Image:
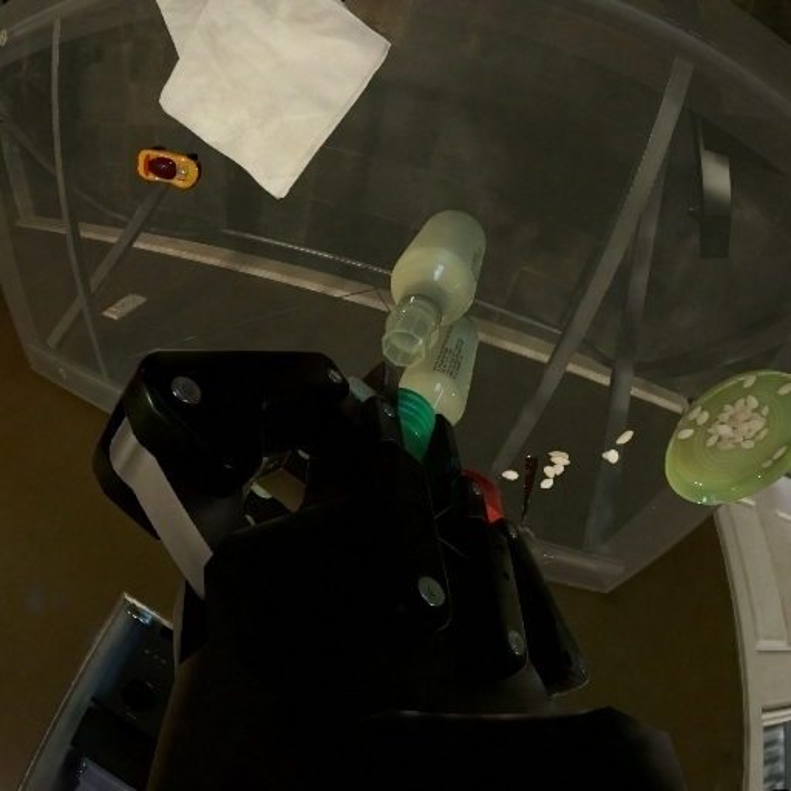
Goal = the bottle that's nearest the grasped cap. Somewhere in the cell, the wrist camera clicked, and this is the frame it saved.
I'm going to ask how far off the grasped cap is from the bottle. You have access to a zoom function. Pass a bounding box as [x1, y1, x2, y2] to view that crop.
[330, 290, 510, 470]
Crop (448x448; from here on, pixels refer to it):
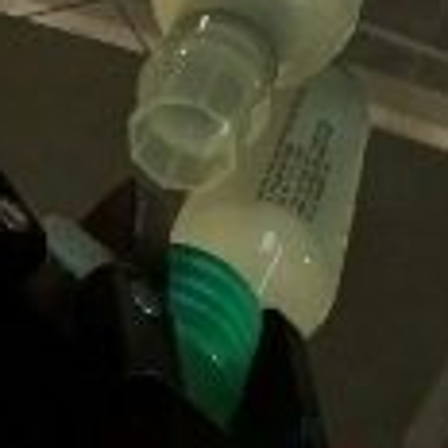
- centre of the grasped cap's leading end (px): [179, 305]
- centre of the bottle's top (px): [182, 145]
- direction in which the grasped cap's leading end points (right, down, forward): [0.26, -0.62, 0.74]
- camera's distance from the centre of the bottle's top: 17.6 cm
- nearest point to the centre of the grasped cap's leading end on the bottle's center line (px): [129, 259]
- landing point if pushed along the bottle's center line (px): [224, 187]

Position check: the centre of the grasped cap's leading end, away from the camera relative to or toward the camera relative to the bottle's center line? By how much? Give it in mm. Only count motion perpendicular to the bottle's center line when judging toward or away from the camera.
4.8 mm away

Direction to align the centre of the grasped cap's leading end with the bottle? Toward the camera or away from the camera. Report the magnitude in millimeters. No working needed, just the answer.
4.8 mm toward

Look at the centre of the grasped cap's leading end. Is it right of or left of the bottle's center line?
right

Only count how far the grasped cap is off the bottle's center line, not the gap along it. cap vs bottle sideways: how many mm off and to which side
9.5 mm, right
